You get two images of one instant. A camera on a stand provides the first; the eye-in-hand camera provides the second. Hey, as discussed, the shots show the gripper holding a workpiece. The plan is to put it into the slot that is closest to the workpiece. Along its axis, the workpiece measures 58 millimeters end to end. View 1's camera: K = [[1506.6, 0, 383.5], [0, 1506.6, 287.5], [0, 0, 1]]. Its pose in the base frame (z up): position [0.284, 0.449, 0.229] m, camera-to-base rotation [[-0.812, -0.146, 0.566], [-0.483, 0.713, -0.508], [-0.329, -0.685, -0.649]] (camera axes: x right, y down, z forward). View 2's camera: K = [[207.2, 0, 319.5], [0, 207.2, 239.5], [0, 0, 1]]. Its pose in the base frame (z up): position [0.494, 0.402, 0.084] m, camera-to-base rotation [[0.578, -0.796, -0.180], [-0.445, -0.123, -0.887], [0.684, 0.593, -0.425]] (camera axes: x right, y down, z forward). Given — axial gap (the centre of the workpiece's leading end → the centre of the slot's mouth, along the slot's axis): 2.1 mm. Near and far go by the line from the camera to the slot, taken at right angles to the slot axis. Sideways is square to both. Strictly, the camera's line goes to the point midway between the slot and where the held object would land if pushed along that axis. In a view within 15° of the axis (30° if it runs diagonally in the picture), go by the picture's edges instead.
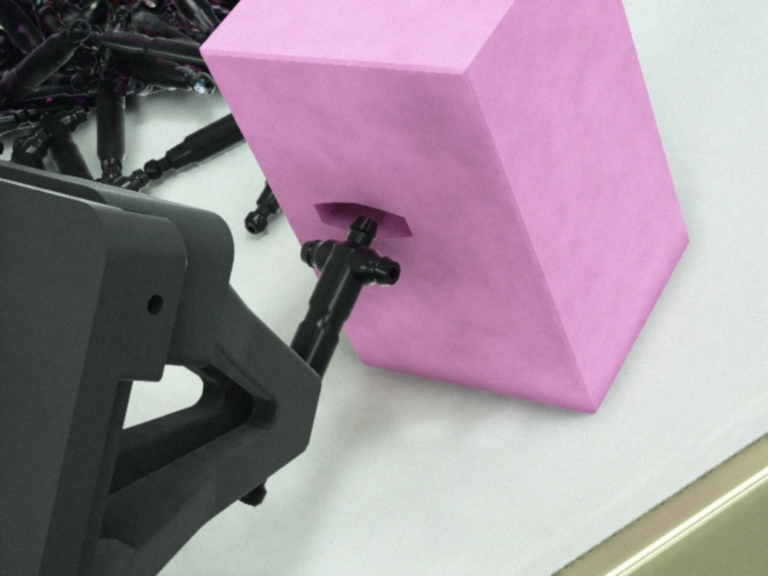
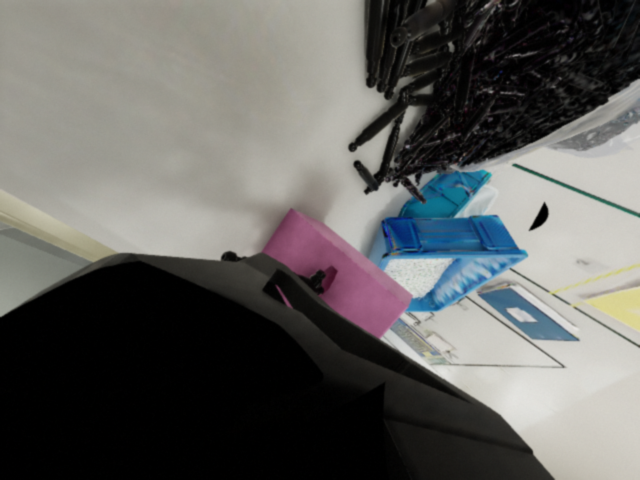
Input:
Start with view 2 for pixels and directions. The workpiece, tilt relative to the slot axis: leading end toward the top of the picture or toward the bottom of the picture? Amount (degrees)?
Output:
down, 18.8°
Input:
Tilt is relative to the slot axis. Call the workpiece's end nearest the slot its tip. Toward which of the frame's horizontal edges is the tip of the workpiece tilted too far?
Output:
Toward the bottom edge
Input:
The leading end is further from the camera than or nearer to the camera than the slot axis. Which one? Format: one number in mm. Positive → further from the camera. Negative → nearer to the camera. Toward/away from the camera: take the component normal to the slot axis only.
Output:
1
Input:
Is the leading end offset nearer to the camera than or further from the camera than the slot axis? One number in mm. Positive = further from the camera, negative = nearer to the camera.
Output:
1
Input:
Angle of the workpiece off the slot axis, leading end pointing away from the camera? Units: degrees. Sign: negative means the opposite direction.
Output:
-10.6
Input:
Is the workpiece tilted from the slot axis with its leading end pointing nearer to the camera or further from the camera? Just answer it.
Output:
nearer
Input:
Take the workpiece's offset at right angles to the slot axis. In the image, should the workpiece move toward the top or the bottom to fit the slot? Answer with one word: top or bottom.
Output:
top
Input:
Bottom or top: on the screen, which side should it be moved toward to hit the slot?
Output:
top
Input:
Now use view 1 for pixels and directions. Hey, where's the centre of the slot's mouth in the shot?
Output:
x=362, y=220
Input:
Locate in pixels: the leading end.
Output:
x=367, y=220
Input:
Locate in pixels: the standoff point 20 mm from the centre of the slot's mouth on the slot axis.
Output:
x=310, y=293
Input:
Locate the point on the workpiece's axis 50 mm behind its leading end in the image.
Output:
x=262, y=463
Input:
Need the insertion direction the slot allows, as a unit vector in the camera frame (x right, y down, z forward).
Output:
[0.48, -0.71, 0.51]
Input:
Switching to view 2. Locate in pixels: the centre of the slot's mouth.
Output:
x=323, y=282
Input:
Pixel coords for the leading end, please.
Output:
x=320, y=290
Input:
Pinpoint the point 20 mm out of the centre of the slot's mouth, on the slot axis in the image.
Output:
x=305, y=285
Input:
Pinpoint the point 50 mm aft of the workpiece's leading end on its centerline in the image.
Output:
x=242, y=263
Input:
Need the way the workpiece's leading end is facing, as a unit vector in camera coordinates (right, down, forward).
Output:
[0.62, 0.38, 0.68]
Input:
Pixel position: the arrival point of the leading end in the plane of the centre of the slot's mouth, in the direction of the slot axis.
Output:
x=322, y=290
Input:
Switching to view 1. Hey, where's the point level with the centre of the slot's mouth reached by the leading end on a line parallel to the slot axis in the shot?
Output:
x=372, y=213
